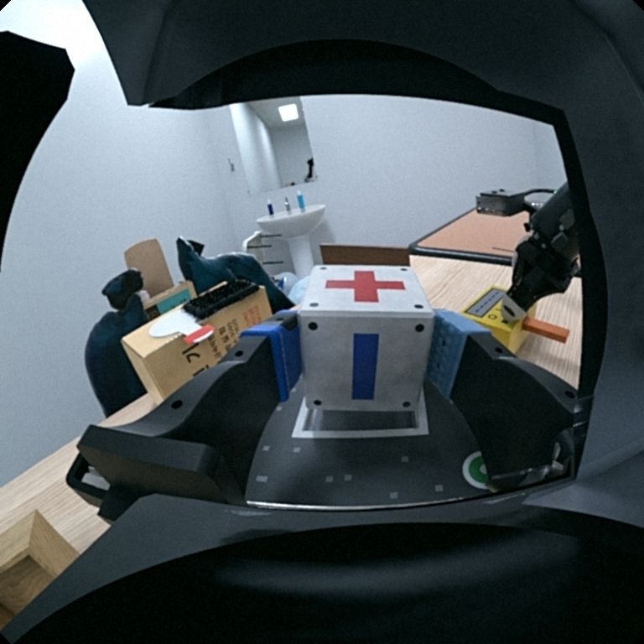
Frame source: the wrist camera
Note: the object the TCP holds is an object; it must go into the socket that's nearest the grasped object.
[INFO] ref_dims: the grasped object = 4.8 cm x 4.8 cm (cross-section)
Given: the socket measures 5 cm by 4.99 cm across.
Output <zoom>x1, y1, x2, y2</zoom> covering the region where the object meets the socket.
<zoom>190, 220, 450, 480</zoom>
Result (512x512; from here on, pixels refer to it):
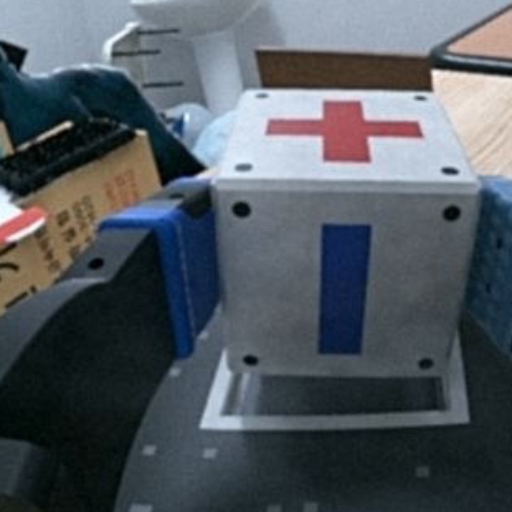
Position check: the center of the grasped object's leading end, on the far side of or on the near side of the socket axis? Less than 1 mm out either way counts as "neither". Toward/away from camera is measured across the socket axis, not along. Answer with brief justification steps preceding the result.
Lower end at [336, 309], socket at [339, 338]
Gap along the axis ≈ 6.0 mm
Pushed straight in, it lands at [339, 327]
Its miss has a component of 10.6 px to the far side
Scale that way ≈ 2.6 px/mm
Offset = 10.6 / 2.6 = 4.1 mm
Answer: far side
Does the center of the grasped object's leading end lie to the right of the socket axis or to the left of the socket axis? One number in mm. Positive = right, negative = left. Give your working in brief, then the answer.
Lower end at [336, 309], socket at [339, 338]
Gap along the axis ≈ 6.0 mm
Pushed straight in, it lands at [339, 327]
Its miss has a component of 1.6 px right
Scale that way ≈ 4.02 px/mm
Offset = 1.6 / 4.02 = 0.4 mm
Answer: 0.4
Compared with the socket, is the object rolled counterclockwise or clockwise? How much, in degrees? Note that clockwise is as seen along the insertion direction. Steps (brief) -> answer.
Across its lower end, its midline runs from [239, 306] to [433, 310]
Matched to the socket, that would run from [240, 302] to [433, 314]
So it's rolled about 4° counterclockwise
Answer: 4° counterclockwise
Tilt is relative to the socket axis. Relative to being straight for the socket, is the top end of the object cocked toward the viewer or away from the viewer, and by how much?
Toward the viewer, 2°
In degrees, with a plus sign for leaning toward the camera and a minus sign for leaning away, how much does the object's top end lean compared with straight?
+2°
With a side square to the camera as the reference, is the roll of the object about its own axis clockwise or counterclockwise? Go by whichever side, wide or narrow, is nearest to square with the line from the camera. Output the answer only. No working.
counterclockwise
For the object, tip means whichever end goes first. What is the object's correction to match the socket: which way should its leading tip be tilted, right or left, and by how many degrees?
Right, 9 degrees
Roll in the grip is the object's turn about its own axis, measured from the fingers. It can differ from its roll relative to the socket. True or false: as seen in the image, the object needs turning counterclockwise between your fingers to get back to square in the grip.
True
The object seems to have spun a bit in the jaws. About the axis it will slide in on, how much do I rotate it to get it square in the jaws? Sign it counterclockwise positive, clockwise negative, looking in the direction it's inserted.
3°
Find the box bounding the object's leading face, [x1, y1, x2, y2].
[226, 251, 446, 381]
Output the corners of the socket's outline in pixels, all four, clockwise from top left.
[257, 283], [434, 272], [448, 409], [220, 415]
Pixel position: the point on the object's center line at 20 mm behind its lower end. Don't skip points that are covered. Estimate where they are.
[340, 242]
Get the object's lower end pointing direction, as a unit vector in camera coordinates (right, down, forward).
[0.03, 0.86, 0.50]
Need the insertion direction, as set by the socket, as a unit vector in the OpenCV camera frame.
[0.18, 0.87, 0.46]
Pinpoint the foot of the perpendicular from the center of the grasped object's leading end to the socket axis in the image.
[336, 320]
